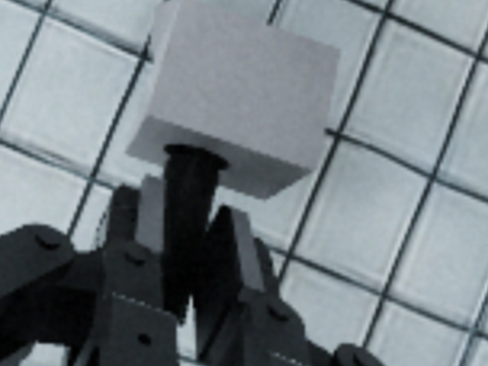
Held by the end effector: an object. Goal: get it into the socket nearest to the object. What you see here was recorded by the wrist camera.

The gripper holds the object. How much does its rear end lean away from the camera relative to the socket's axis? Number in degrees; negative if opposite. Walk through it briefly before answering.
If it were straight, the object would be seen about 74° from end-on
It's seen about 62° from end-on
Its rear end leans 74 - 62 = 12° towards the camera, so its leading end points away from the camera
Final answer: -12
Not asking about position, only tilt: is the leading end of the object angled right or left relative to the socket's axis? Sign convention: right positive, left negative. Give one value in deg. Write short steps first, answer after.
Leading end at (192, 169)
30 mm back along its center line: (165, 271)
If it were straight, that would be at (163, 277)
The difference has a component of 0.7 px right
At about 3.88 px/mm, that's 0.7 / 3.88 = 0.2 mm
Its rear end leans asin(0.2 / 30) = 0° that way
Final answer: 0
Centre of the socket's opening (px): (196, 157)
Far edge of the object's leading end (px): (189, 182)
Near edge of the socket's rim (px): (199, 147)
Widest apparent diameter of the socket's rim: 69 px
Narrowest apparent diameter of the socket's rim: 20 px
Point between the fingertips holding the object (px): (181, 236)
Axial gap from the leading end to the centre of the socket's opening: 1.9 mm
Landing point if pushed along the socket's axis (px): (194, 163)
